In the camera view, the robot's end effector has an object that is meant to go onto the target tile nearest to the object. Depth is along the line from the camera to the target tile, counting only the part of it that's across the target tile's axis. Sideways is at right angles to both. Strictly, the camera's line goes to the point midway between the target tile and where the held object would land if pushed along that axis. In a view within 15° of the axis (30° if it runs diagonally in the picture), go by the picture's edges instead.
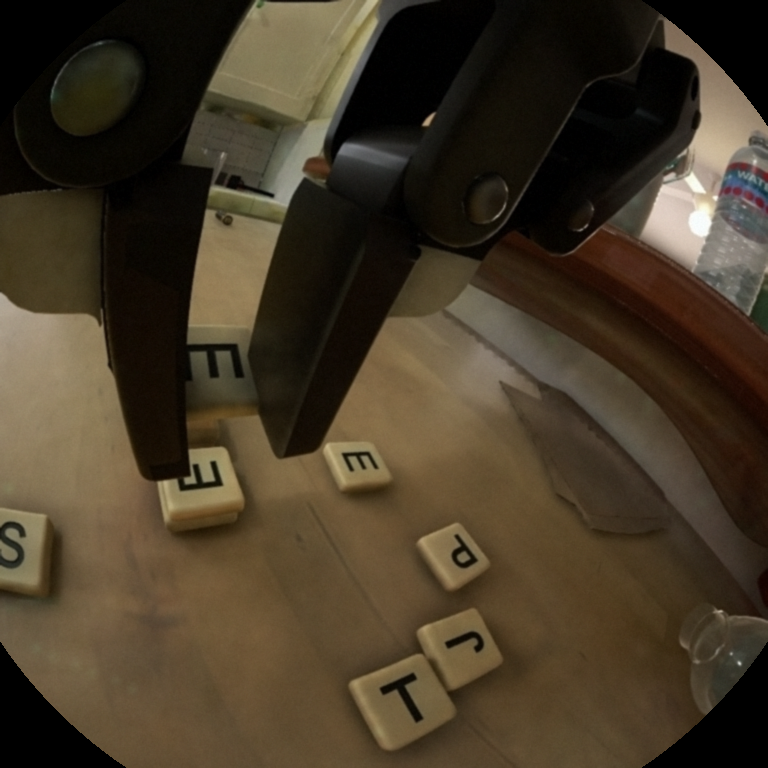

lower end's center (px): [208, 375]
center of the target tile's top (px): [199, 475]
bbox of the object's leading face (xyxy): [159, 338, 265, 425]
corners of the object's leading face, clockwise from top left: [159, 338], [246, 338], [265, 415], [162, 425]
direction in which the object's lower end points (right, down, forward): [-0.50, 0.57, 0.65]
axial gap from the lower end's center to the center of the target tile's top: 29.4 mm
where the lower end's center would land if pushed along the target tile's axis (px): [200, 474]
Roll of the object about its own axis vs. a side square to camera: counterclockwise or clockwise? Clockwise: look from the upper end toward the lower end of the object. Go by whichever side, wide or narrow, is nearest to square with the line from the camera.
counterclockwise
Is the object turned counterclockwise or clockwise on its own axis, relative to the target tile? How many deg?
0 deg
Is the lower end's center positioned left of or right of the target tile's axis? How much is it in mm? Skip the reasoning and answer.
right, 0.2 mm
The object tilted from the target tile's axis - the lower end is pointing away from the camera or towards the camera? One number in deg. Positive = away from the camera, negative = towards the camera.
18
